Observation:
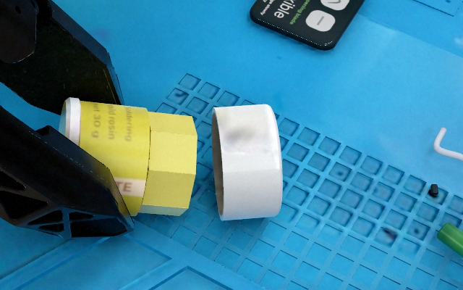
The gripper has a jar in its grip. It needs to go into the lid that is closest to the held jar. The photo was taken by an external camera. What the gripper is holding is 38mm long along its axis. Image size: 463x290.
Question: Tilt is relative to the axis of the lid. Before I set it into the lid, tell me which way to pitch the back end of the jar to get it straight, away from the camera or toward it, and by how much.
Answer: Away from the camera by 9°

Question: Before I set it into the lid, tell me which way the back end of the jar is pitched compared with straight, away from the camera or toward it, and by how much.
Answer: Toward the camera by 9°

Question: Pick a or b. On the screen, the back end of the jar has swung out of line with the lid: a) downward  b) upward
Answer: b

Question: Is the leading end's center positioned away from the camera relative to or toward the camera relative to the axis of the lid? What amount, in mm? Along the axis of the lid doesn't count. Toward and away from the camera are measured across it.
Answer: Can't tell exactly from this view: somewhere between 9.0 mm toward and 7.0 mm away. A closer look or another angle would help.
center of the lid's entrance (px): (217, 164)
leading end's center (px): (186, 166)
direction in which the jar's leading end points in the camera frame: [0.96, 0.10, 0.24]
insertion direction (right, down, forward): [0.99, -0.07, 0.10]

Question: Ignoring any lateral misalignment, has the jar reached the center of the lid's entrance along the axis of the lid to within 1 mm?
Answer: no
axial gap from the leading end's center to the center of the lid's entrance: 9.6 mm
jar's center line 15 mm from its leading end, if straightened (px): (136, 170)
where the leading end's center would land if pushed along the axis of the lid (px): (217, 164)
